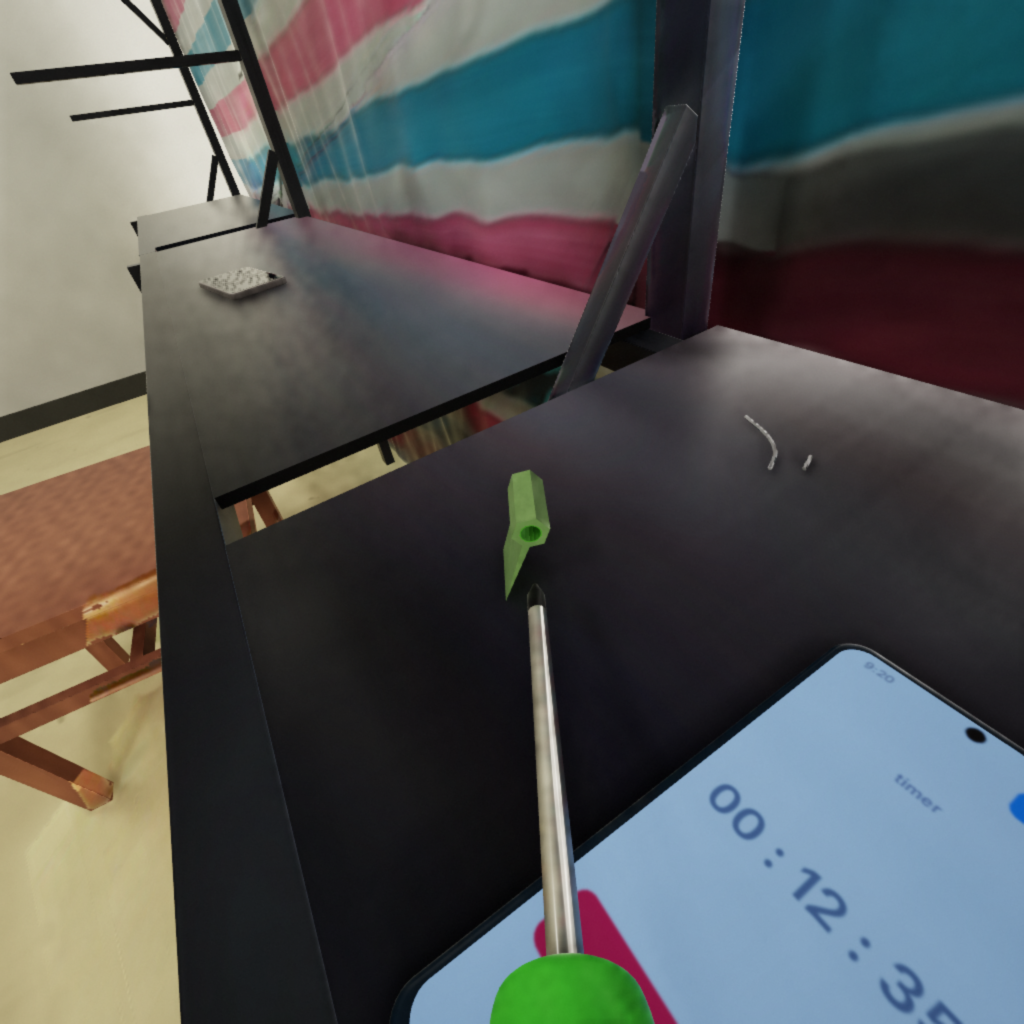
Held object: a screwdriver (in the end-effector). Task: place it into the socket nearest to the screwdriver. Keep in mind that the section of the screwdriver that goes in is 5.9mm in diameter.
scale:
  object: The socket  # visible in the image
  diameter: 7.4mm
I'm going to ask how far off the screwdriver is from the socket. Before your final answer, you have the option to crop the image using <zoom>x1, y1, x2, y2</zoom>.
<zoom>450, 490, 640, 680</zoom>
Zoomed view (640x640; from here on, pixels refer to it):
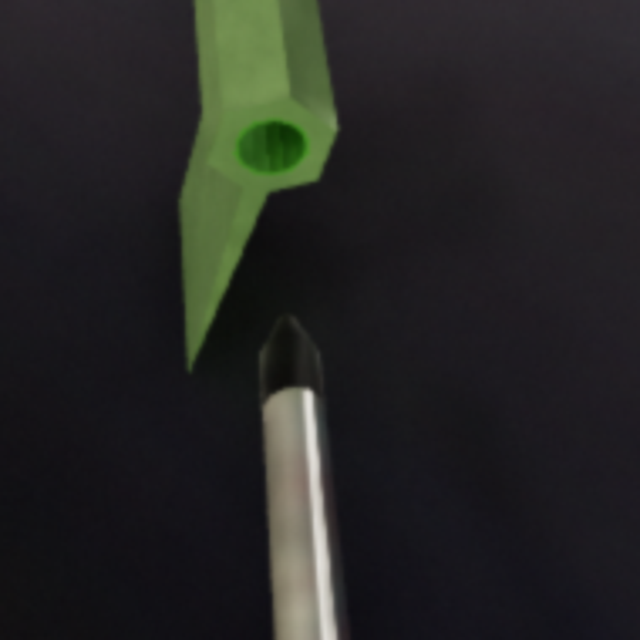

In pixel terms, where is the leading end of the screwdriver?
(286, 320)

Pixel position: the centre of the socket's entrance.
(271, 147)

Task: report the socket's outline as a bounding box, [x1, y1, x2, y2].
[238, 121, 305, 172]

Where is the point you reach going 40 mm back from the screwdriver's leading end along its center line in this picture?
(307, 592)

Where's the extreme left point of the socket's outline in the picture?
(237, 151)

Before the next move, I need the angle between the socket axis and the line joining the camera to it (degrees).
42°

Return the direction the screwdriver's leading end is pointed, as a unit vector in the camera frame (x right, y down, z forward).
[0.00, -0.41, 0.91]

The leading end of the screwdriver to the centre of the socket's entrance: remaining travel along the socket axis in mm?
19.8 mm

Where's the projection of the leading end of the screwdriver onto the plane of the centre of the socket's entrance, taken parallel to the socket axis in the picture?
(271, 185)

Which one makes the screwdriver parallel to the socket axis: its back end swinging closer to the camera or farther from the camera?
Farther

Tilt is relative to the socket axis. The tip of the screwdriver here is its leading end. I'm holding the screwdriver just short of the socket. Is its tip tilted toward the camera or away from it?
Away from the camera.

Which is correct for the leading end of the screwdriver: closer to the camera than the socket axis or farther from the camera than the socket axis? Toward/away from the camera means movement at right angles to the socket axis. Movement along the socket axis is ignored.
Farther

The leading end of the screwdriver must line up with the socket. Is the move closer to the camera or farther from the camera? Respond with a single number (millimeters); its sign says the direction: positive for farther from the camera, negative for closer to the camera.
-5.6

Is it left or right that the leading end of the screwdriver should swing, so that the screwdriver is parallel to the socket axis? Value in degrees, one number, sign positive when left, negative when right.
1
